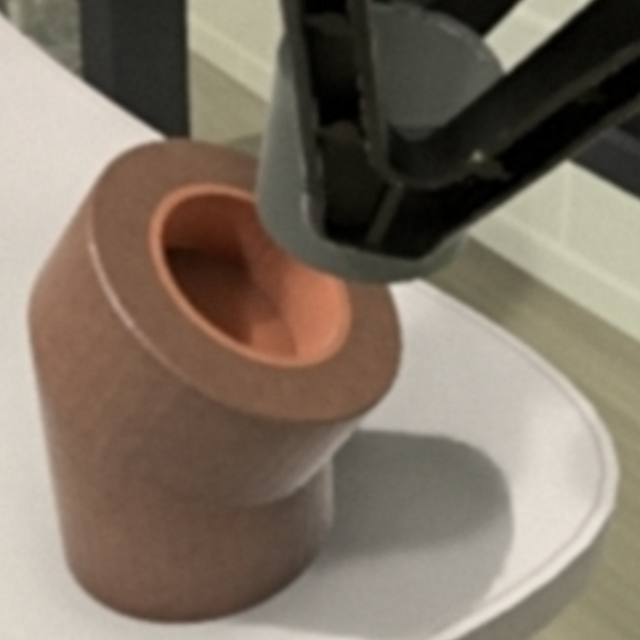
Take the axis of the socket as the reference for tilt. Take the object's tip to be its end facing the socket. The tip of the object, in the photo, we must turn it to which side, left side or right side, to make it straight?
left

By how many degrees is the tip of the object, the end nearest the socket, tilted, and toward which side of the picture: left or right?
20° to the right

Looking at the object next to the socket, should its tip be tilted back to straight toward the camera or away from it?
Its tip should be tilted back toward the camera.

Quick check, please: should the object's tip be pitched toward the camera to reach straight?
Yes

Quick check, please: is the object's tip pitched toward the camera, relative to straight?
No

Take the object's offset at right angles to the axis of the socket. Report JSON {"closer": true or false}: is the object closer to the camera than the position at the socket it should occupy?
{"closer": true}
